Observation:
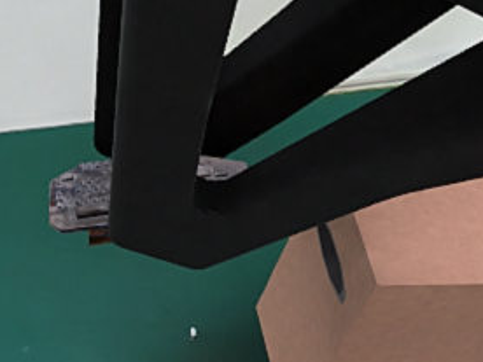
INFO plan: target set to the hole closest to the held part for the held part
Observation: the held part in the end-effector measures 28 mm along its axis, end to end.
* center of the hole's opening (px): [329, 253]
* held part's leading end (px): [249, 175]
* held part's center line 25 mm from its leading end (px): [71, 200]
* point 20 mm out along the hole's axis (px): [204, 253]
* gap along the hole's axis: 1.6 cm
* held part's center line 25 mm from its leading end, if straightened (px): [71, 171]
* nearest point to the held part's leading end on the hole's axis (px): [231, 253]
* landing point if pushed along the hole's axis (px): [352, 177]

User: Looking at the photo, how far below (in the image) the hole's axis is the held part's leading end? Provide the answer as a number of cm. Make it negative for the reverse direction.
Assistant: -1.1

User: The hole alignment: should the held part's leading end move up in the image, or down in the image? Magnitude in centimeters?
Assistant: down, 1.1 cm

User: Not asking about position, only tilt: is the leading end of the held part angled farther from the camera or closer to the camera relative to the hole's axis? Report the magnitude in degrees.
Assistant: closer, 9°

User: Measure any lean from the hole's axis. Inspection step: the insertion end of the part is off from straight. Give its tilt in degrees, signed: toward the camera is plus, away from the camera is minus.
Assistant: 9°

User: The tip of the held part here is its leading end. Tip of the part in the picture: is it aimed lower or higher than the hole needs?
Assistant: higher

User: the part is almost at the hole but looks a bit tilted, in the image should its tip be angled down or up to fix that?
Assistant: its tip should be angled down.

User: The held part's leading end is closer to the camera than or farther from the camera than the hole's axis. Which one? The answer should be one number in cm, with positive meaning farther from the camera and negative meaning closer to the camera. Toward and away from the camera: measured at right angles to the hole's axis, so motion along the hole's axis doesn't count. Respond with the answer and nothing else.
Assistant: -0.8

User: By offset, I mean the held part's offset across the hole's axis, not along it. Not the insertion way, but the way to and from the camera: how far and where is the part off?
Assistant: 8 mm too close to the camera
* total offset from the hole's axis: 1.4 cm
